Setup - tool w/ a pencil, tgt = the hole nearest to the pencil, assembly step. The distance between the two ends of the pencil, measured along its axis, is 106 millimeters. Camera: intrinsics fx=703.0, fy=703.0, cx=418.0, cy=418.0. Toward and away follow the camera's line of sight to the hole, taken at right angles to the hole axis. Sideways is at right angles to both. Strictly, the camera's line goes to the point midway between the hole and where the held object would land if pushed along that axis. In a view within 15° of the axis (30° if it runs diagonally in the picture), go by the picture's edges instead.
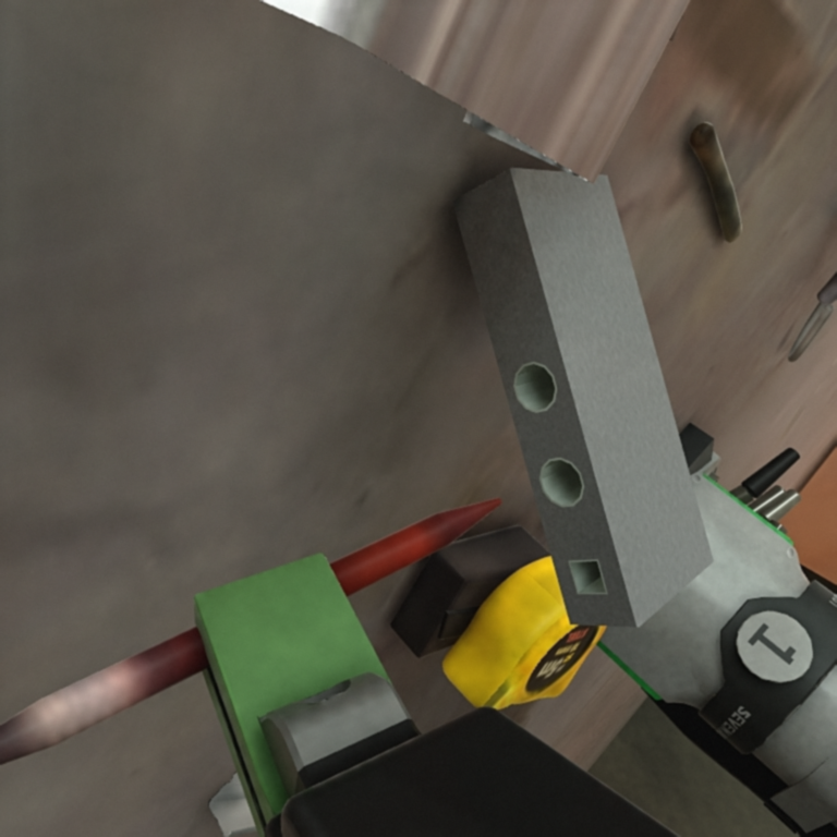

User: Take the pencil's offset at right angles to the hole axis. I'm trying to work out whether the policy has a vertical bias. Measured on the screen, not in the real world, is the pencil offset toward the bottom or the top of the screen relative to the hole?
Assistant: Top
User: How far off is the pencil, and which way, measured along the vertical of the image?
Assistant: 2.3 mm toward the top
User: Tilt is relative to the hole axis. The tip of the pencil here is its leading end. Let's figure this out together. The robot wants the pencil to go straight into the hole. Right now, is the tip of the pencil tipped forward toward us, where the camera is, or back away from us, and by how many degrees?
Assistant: Forward toward us, 11 degrees.
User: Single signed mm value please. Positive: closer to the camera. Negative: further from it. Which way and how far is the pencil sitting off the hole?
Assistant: -2.4
